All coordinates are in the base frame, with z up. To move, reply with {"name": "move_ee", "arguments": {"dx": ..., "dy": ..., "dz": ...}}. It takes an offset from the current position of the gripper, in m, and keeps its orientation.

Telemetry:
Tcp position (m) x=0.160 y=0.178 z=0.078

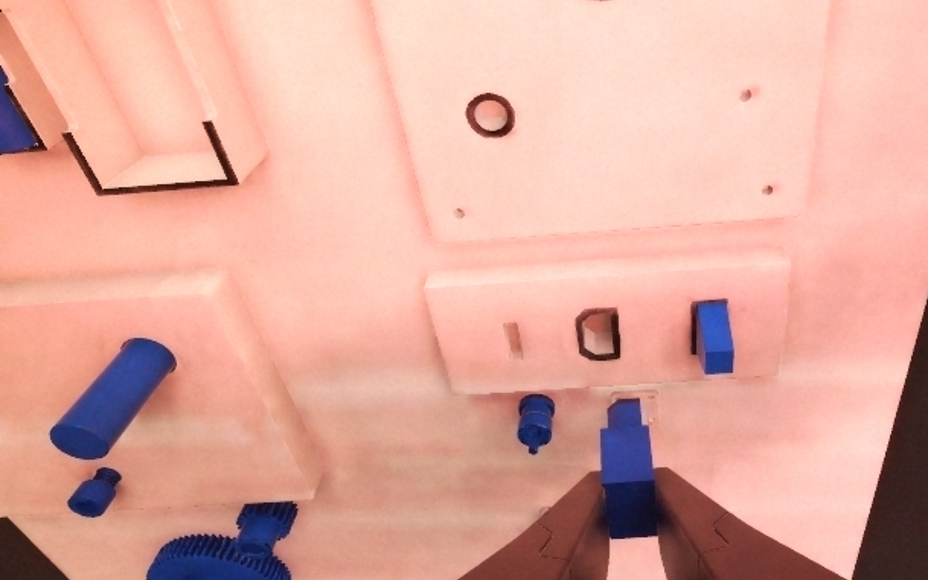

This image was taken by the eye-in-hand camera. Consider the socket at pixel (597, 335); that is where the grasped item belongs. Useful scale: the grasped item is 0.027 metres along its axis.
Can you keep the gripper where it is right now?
{"name": "move_ee", "arguments": {"dx": 0.000, "dy": 0.000, "dz": 0.000}}
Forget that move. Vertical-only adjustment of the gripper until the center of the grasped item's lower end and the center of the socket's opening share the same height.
{"name": "move_ee", "arguments": {"dx": 0.000, "dy": 0.000, "dz": -0.046}}
